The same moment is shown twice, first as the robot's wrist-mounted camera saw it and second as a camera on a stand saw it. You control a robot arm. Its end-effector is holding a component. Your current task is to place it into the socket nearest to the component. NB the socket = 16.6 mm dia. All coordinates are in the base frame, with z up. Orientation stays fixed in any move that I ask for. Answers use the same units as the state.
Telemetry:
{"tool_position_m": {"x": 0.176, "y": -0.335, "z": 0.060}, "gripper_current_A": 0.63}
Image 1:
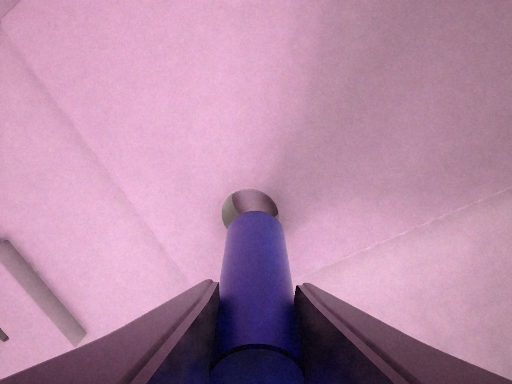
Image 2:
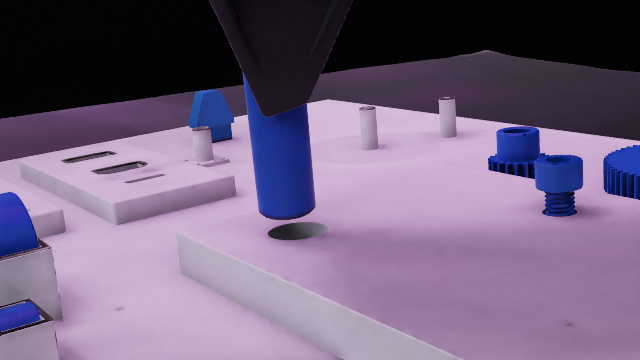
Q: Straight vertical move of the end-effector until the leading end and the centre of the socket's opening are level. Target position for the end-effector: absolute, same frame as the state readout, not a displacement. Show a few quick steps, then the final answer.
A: Now at {"x": 0.176, "y": -0.335, "z": 0.060}
Move by {"x": 0.000, "y": 0.000, "z": -0.007}
x: 0.176 + 0.000 = 0.176
y: -0.335 + 0.000 = -0.335
z: 0.060 - 0.007 = 0.053
=> {"x": 0.176, "y": -0.335, "z": 0.053}
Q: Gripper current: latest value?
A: 0.63 A
